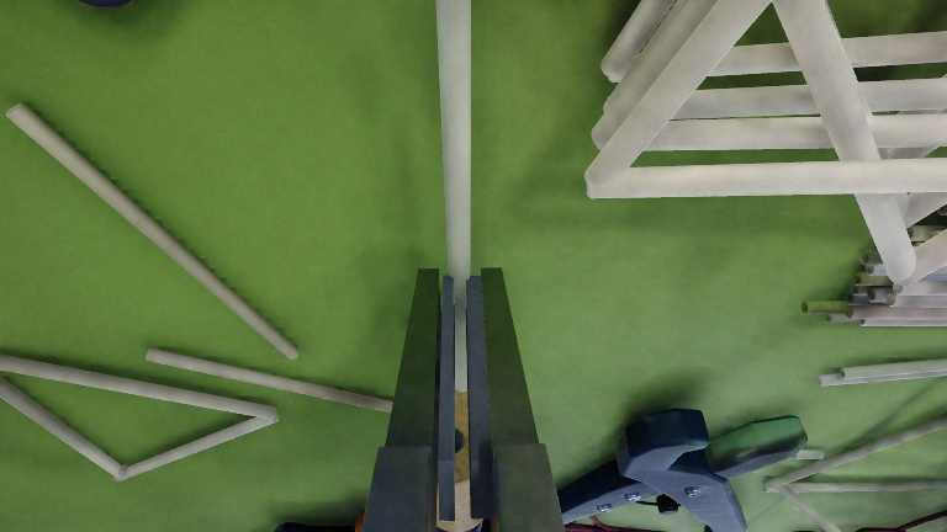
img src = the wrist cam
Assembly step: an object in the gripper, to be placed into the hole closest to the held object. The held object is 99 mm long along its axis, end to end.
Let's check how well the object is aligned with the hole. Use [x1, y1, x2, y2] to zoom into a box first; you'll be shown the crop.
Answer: [360, 280, 580, 500]
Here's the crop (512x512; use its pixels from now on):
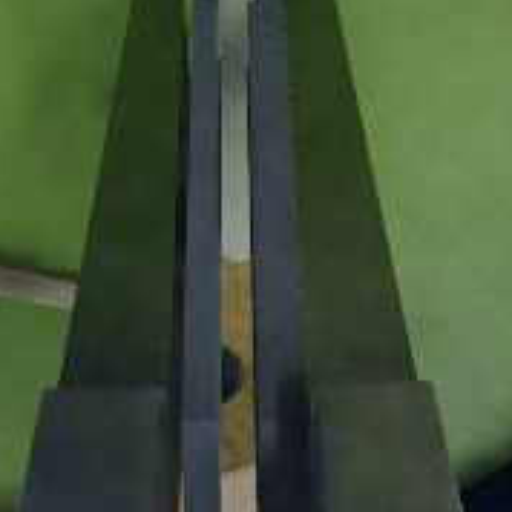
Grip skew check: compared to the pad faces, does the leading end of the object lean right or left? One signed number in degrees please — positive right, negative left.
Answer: 0
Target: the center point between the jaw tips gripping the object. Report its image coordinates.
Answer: (234, 49)
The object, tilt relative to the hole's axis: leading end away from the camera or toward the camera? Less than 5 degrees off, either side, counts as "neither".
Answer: neither
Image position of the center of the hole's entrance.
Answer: (211, 375)
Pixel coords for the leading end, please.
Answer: (237, 247)
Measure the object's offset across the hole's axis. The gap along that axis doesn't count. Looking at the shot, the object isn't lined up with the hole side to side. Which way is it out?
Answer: Right
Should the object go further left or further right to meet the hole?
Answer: left
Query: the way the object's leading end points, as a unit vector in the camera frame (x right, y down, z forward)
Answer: [-0.01, 0.65, 0.76]
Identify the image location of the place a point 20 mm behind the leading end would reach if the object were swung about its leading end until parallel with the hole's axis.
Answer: (231, 147)
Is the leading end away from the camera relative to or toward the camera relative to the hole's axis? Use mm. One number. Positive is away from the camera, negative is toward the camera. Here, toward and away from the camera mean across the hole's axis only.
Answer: 6.4
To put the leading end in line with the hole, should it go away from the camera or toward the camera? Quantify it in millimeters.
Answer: 6.4 mm toward
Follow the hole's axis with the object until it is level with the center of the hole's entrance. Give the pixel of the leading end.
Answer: (242, 320)
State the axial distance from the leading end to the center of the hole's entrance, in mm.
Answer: 18.2
